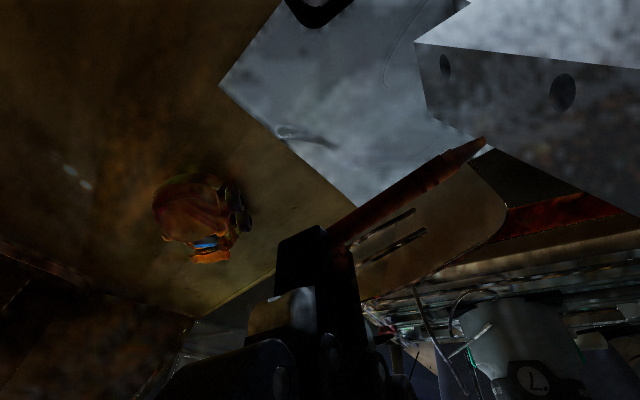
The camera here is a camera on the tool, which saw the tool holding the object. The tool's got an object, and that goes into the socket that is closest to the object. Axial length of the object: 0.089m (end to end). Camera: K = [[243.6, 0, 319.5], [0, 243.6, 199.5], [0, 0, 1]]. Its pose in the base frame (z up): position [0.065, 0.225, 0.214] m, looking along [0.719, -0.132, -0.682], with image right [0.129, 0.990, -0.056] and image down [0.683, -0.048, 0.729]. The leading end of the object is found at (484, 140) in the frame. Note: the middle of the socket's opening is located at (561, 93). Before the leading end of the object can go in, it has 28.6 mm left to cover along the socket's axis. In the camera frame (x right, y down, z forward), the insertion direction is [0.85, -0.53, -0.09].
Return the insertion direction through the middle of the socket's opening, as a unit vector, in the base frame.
[-0.31, 0.87, -0.37]
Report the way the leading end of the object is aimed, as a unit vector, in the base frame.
[-0.47, 0.84, -0.27]
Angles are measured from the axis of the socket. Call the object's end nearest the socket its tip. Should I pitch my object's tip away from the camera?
Yes.
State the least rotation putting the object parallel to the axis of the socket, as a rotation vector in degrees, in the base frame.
[-4, -5, -9]
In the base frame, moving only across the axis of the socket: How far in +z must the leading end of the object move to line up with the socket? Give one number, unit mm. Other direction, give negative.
-0.2
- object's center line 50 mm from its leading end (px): (362, 219)
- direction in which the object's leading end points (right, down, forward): [0.79, -0.56, -0.26]
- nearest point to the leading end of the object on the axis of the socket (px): (484, 140)
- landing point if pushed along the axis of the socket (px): (562, 93)
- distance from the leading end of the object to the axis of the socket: 0.4 mm
